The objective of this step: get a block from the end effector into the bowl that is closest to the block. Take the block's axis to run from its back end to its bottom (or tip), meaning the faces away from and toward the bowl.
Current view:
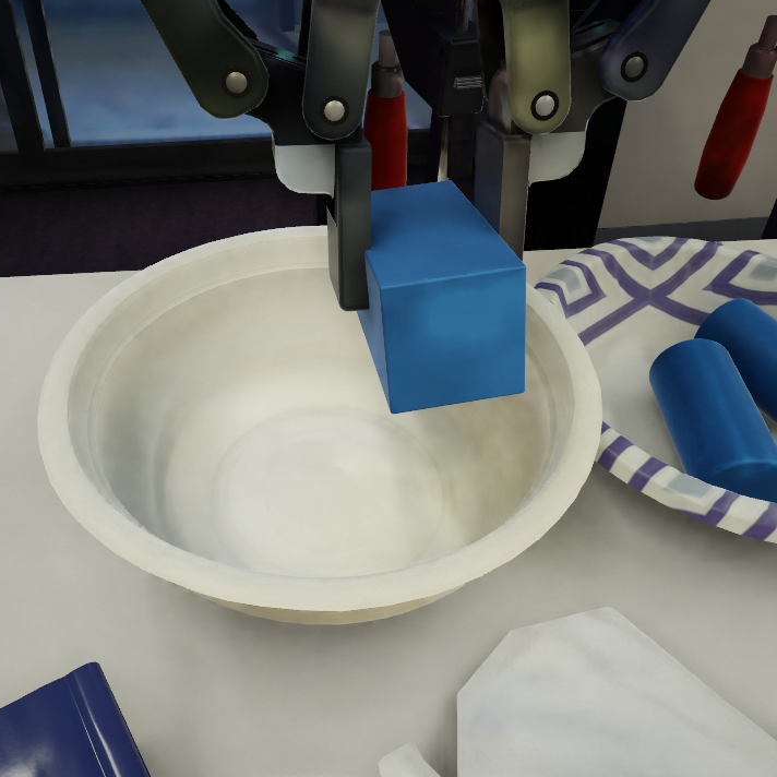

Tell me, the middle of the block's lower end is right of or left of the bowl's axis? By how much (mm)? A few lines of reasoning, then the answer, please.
Bottom at (427, 340), bowl at (323, 366)
Gap along the axis ≈ 25.5 mm
Pushed straight in, it lands at (420, 414)
Its miss has a component of 98.4 px right
Scale that way ≈ 3.63 px/mm
Offset = 98.4 / 3.63 = 27.1 mm
So: 27.1 mm right

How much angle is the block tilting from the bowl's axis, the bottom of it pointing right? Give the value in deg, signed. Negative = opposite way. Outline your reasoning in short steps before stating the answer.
Bottom at (427, 340)
20 mm back along its center line: (423, 265)
If it were straight, that would be at (434, 272)
The difference has a component of 10.8 px left
At about 4.33 px/mm, that's 10.8 / 4.33 = 2.5 mm
Its back end leans asin(2.5 / 20) = 7° that way, so its bottom points right
So: 7

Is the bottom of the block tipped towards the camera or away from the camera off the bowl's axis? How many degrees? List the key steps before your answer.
Bottom at (427, 340)
20 mm back along its center line: (423, 265)
If it were straight, that would be at (434, 272)
The difference has a component of 8.6 px away from the camera
At about 2.42 px/mm, that's 8.6 / 2.42 = 3.6 mm
Its back end leans asin(3.6 / 20) = 10° that way, so its bottom points towards the camera
So: 10° towards

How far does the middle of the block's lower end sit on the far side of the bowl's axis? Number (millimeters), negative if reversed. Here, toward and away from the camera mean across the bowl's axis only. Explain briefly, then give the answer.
Bottom at (427, 340), bowl at (323, 366)
Gap along the axis ≈ 25.5 mm
Pushed straight in, it lands at (420, 414)
Its miss has a component of 43.6 px towards the camera
Scale that way ≈ 2.46 px/mm
Offset = 43.6 / 2.46 = 17.7 mm
So: -17.7

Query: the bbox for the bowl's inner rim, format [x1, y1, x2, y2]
[71, 238, 571, 575]

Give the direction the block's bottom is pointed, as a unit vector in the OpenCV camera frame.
[0.10, 0.86, 0.49]
